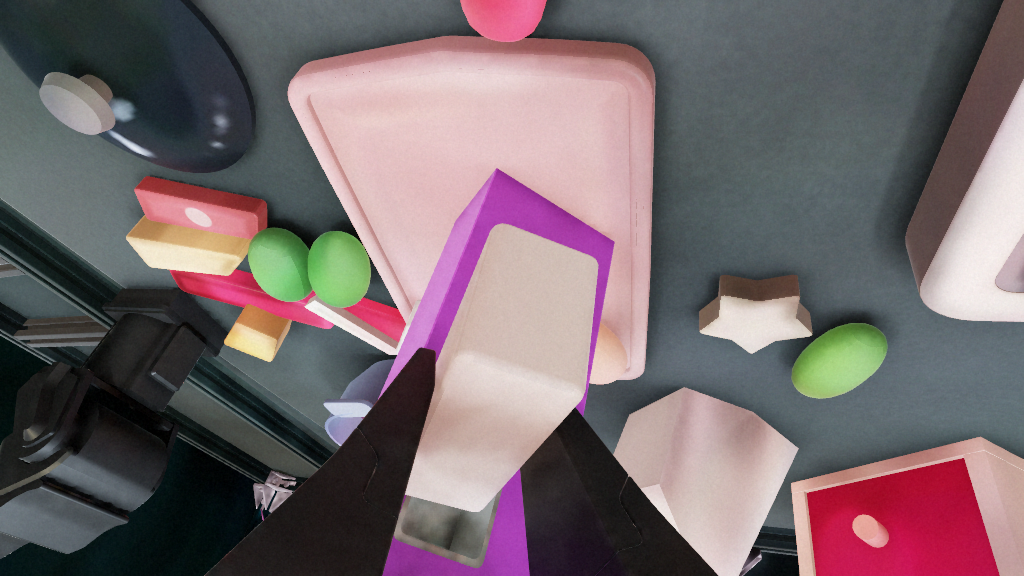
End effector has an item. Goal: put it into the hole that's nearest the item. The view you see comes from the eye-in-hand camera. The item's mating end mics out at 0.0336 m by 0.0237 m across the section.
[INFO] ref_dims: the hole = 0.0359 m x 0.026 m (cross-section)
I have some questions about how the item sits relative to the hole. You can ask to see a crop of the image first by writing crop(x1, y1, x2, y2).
crop(270, 66, 780, 576)
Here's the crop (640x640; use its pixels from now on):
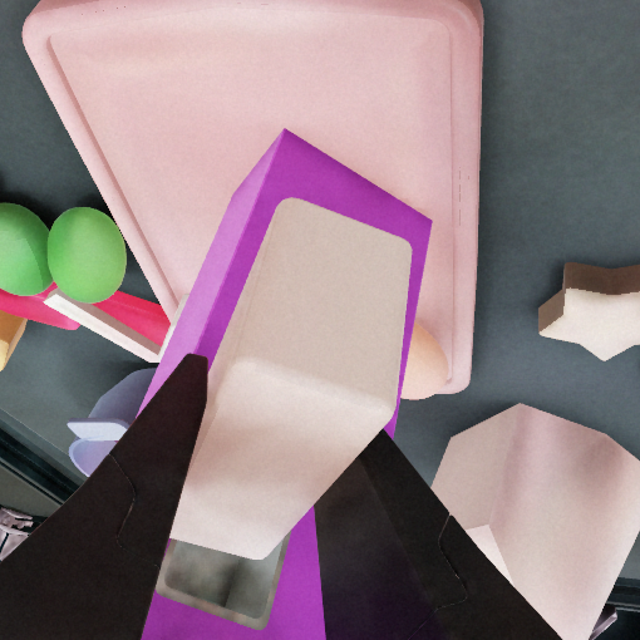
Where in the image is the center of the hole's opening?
[235, 528]
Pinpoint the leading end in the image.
[229, 476]
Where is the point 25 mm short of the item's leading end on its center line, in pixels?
[258, 429]
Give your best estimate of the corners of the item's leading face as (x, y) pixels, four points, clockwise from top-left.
[200, 397], [290, 425], [261, 566], [158, 536]
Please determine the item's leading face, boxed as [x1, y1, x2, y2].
[158, 397, 290, 566]
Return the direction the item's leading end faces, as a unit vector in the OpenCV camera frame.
[-0.31, 0.58, 0.75]
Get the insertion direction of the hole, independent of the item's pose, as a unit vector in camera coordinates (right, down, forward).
[-0.49, 0.44, 0.76]
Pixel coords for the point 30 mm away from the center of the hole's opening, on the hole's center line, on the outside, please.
[294, 504]
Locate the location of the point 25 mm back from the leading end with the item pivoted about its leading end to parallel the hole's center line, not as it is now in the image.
[281, 448]
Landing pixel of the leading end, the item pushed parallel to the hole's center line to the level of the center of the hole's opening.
[197, 494]
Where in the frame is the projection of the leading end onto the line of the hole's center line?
[271, 513]
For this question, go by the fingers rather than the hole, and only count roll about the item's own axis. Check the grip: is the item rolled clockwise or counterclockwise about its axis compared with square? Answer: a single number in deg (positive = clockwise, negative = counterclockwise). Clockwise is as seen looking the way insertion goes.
7
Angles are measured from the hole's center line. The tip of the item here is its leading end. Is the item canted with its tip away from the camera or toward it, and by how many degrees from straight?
Tip away from the camera, 6°
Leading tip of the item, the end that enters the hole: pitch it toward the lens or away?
Toward the lens
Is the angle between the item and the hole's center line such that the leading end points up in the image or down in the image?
down
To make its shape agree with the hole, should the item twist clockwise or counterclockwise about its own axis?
clockwise
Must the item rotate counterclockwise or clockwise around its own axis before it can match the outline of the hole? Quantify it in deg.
3° clockwise
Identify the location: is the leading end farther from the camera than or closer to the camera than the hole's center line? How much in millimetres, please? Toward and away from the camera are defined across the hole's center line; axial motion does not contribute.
6 mm closer
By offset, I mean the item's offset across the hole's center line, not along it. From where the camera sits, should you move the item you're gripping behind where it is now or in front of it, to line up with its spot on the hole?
Behind
